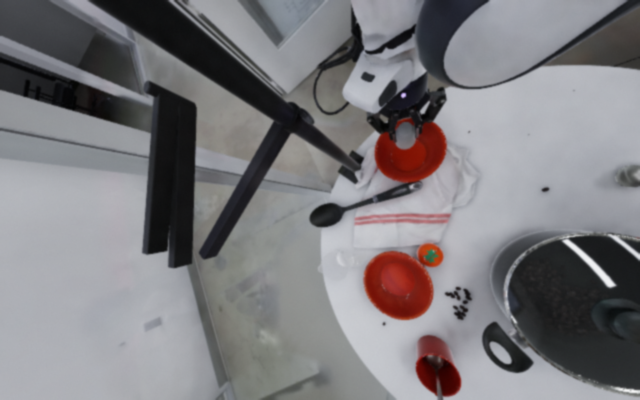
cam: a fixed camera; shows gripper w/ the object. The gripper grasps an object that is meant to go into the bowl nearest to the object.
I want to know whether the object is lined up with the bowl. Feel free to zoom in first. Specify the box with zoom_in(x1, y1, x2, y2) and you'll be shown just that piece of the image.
zoom_in(340, 80, 470, 210)
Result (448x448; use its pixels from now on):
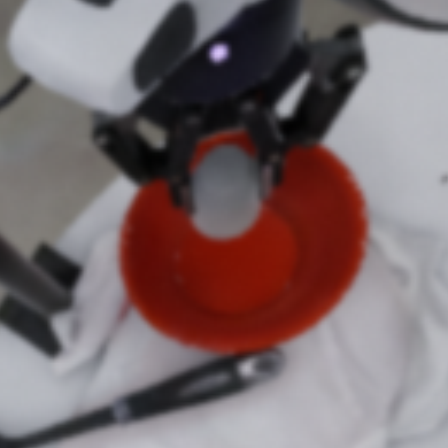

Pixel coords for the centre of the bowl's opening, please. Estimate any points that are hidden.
(234, 240)

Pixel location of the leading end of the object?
(225, 207)

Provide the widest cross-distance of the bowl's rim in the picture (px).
238

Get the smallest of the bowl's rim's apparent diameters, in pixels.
204

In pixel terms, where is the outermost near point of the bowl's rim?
(239, 345)

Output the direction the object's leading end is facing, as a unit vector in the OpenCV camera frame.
[0.42, 0.05, 0.91]

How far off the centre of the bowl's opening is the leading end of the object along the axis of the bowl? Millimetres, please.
Can't tell exactly from this far: roughly 0 to 41 mm. A closer look would help.

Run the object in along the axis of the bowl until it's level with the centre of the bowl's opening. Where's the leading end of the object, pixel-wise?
(226, 220)

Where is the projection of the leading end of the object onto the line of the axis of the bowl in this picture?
(234, 228)

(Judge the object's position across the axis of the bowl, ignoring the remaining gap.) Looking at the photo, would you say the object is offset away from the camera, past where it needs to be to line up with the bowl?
Yes

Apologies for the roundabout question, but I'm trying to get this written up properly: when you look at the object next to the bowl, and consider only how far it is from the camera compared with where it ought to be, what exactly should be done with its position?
Move it closer to the camera
